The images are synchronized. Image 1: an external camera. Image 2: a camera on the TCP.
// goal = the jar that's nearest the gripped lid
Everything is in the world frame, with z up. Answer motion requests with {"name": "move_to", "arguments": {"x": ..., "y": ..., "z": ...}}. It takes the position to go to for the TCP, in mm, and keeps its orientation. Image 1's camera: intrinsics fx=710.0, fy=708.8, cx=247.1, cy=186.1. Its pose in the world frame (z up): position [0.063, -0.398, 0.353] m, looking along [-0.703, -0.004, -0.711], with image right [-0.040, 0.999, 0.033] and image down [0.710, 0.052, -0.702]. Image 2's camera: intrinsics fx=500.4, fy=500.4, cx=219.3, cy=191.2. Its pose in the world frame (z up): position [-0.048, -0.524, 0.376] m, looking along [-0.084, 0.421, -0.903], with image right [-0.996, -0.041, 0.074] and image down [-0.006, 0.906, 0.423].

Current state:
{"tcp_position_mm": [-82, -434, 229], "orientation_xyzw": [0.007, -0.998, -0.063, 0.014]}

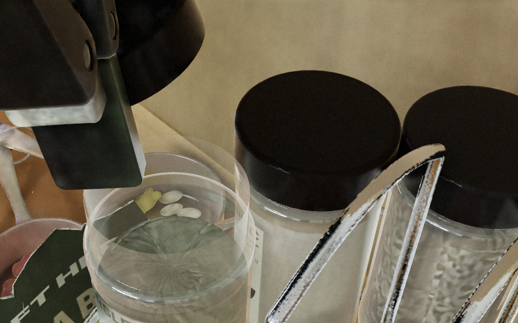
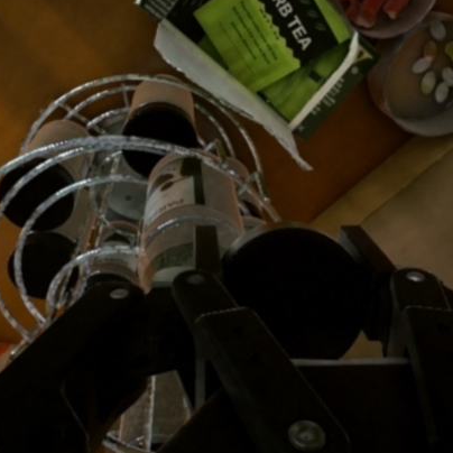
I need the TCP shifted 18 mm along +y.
{"name": "move_to", "arguments": {"x": -82, "y": -416, "z": 229}}
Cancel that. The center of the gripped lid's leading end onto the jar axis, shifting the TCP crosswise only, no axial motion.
{"name": "move_to", "arguments": {"x": -56, "y": -420, "z": 229}}
